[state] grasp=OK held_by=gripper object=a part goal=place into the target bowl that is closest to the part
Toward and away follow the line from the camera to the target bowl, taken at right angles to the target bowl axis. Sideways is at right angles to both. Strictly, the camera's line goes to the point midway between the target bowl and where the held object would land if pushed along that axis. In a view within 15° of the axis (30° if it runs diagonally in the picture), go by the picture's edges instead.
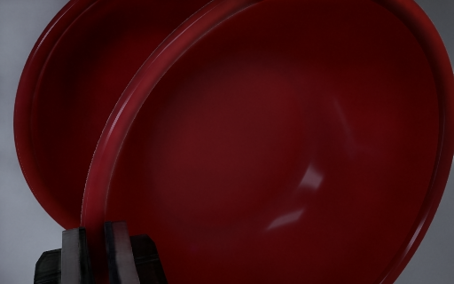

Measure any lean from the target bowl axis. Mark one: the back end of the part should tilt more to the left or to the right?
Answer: left
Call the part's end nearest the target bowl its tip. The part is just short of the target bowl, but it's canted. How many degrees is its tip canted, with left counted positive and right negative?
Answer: +5°
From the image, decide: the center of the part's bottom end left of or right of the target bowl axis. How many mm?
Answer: right, 8.7 mm
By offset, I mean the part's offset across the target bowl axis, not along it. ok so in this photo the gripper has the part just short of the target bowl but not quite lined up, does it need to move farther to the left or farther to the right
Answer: farther to the left
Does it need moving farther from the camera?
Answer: No.
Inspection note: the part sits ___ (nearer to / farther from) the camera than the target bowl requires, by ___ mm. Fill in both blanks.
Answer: Farther from, 8.8 mm
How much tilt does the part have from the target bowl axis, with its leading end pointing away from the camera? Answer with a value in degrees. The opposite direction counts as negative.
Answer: 1
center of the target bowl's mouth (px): (187, 125)
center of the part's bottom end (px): (233, 147)
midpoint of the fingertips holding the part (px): (97, 250)
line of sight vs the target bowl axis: 30°
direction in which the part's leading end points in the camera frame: [-0.47, -0.33, 0.82]
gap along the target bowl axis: 30.2 mm
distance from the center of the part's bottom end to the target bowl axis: 12.4 mm
